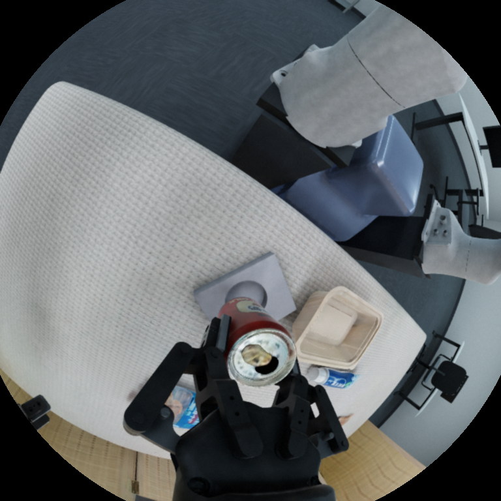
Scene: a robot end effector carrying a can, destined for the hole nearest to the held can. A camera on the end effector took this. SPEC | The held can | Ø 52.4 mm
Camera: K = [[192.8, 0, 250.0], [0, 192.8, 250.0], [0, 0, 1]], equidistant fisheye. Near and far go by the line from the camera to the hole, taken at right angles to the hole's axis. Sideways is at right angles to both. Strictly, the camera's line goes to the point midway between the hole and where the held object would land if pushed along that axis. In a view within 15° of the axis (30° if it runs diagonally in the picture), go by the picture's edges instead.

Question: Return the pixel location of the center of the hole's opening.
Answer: [246, 301]

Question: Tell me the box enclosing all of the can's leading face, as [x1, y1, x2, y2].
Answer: [217, 296, 264, 341]

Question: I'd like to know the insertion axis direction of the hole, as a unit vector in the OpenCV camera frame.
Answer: [-0.27, -0.15, 0.95]

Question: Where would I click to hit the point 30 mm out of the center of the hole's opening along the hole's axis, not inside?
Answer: [253, 311]

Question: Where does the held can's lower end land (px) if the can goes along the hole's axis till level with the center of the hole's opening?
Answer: [233, 303]

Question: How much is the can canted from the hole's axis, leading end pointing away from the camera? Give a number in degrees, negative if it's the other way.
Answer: 10.1

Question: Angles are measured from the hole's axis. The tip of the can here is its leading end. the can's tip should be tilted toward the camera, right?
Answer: yes
